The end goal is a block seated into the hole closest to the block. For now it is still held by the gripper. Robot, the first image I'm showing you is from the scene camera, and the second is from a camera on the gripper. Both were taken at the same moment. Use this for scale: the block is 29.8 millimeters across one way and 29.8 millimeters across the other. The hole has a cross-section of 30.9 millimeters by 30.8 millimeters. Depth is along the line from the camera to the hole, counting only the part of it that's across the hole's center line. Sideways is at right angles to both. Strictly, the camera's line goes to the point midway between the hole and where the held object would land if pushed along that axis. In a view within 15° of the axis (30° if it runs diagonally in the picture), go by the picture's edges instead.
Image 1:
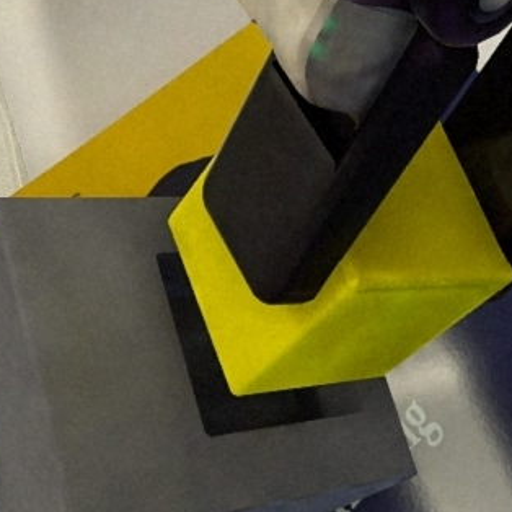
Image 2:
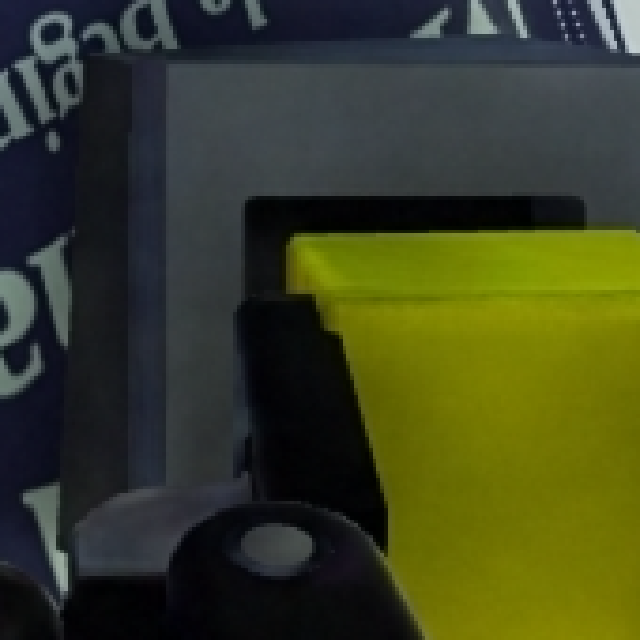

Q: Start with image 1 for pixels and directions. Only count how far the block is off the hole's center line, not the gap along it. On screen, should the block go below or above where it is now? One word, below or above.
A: below

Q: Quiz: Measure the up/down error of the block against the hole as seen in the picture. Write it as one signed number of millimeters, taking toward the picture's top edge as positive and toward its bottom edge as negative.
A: +3 mm

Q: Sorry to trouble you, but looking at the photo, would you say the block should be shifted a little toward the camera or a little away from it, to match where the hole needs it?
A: away

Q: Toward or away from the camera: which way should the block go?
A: Away from the camera

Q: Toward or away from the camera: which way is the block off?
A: Toward the camera

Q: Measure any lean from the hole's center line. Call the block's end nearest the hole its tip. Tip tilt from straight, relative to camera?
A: 6° toward the camera.

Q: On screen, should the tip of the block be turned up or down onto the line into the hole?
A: up

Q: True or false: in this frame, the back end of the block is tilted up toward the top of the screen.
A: True
